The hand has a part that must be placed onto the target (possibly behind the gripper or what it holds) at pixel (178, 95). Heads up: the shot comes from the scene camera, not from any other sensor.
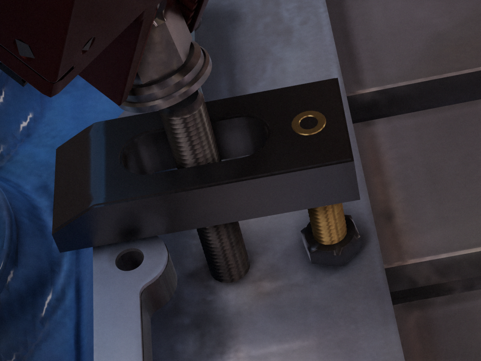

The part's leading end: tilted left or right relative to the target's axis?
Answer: Right
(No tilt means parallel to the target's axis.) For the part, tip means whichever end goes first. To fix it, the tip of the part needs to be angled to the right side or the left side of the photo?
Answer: It needs to be angled to the left side.
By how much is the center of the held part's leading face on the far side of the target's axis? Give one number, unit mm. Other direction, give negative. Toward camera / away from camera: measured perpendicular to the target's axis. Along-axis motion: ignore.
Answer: -1.1
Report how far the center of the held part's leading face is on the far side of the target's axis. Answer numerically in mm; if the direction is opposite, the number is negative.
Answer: -1.1
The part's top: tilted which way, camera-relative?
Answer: Away from the camera.
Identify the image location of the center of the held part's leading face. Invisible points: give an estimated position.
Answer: x=163, y=80
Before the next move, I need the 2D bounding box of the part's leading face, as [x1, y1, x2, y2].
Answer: [115, 49, 212, 112]
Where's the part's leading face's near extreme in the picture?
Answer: x=169, y=106
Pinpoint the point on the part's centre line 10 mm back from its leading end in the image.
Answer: x=151, y=54
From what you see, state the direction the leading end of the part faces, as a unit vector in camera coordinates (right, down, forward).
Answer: [0.33, 0.75, 0.58]
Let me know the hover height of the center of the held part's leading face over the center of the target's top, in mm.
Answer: 8.8
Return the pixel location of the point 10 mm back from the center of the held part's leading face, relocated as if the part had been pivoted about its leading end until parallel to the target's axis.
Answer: x=155, y=55
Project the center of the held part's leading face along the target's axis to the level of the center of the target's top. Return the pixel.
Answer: x=169, y=101
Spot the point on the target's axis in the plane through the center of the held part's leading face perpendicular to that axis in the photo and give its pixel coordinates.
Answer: x=172, y=75
